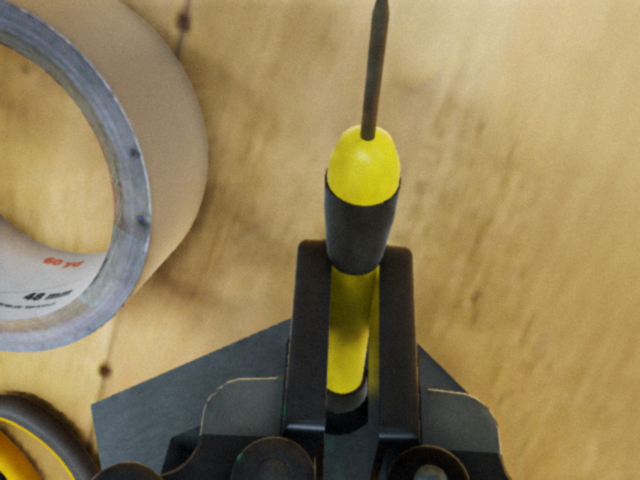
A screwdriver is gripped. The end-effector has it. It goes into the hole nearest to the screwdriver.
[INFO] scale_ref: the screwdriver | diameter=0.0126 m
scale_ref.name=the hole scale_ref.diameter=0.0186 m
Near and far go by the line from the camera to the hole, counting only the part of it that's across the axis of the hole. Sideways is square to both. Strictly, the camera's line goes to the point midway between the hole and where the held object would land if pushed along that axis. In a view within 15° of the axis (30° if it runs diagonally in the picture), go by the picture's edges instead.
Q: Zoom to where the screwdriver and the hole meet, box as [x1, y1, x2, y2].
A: [210, 260, 410, 460]
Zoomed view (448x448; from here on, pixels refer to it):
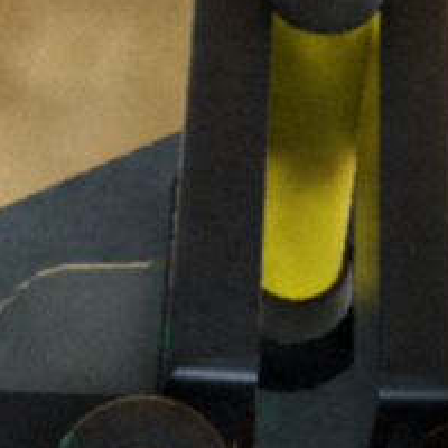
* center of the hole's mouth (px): x=291, y=307
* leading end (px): x=290, y=294
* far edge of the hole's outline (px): x=258, y=236
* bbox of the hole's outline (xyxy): [206, 227, 379, 392]
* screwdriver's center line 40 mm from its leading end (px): x=313, y=89
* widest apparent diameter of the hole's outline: 177 px
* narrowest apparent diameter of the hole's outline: 160 px
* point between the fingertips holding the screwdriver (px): x=318, y=26
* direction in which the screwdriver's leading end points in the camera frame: [-0.03, 0.60, 0.80]
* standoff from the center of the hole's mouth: 3.0 mm
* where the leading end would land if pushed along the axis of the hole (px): x=296, y=305

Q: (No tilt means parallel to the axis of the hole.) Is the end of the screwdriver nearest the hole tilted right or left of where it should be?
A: left

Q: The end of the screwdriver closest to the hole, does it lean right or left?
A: It leans left.
